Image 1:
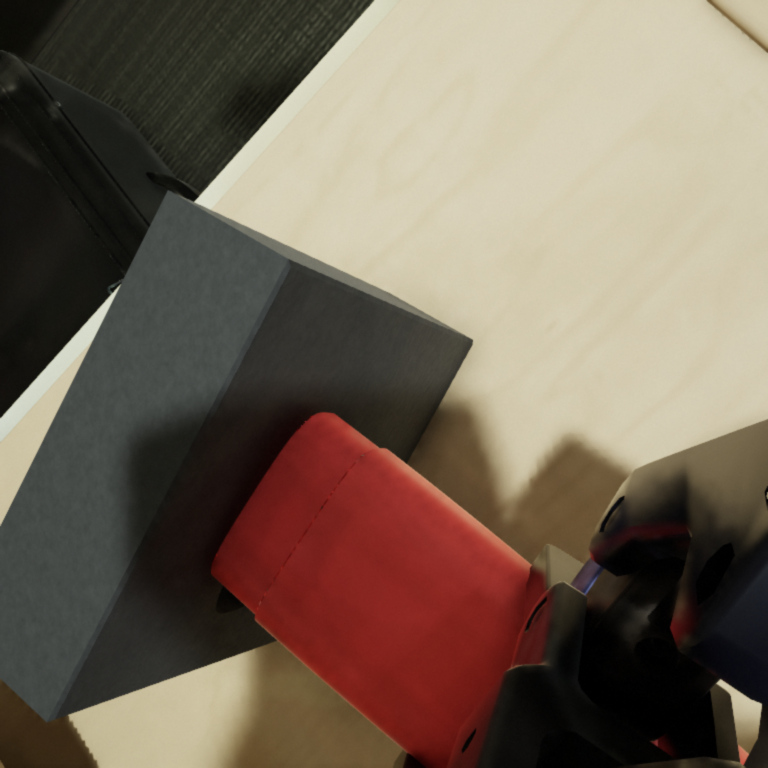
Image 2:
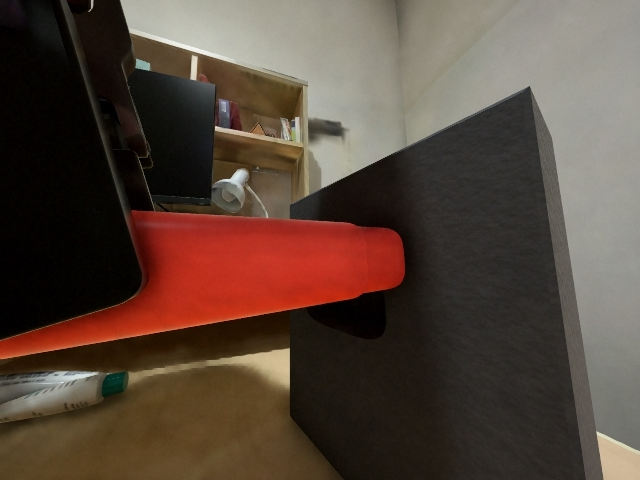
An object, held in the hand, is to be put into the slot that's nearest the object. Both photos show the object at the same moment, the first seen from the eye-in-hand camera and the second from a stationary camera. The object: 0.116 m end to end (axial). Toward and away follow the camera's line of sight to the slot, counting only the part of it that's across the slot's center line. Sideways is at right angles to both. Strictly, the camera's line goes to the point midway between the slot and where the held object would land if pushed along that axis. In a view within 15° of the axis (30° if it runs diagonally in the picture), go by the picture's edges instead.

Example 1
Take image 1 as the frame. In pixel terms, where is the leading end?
[272, 492]
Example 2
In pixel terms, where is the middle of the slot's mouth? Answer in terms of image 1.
[274, 529]
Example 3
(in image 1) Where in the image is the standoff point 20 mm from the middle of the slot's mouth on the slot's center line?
[344, 580]
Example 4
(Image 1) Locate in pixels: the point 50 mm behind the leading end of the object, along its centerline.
[466, 656]
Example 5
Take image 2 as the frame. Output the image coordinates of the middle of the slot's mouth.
[336, 301]
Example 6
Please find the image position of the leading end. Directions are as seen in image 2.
[352, 259]
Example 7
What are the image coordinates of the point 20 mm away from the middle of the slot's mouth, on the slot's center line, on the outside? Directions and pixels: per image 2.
[289, 309]
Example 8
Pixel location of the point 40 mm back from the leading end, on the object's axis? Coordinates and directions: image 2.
[219, 266]
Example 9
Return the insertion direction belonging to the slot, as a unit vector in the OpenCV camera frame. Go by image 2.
[0.80, 0.05, 0.59]
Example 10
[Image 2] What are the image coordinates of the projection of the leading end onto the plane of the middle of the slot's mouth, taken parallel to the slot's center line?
[358, 259]
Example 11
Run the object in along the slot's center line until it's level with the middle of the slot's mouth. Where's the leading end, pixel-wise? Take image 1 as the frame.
[262, 486]
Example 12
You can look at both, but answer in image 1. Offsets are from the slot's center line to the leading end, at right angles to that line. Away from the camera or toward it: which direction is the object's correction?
Away from the camera.
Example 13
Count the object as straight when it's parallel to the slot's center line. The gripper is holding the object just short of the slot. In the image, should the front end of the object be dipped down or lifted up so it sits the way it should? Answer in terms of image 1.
down
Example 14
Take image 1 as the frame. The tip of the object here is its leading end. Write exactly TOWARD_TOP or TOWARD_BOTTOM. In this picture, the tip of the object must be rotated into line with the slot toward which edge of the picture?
TOWARD_BOTTOM
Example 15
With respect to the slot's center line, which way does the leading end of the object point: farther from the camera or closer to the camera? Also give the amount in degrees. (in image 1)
closer, 4 degrees
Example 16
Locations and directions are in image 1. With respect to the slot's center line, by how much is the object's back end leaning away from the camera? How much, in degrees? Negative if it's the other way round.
4
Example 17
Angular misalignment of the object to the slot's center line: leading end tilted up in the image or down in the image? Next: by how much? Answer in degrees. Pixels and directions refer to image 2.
up, 1 degree
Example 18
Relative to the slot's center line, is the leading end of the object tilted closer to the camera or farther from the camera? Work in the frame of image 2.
closer
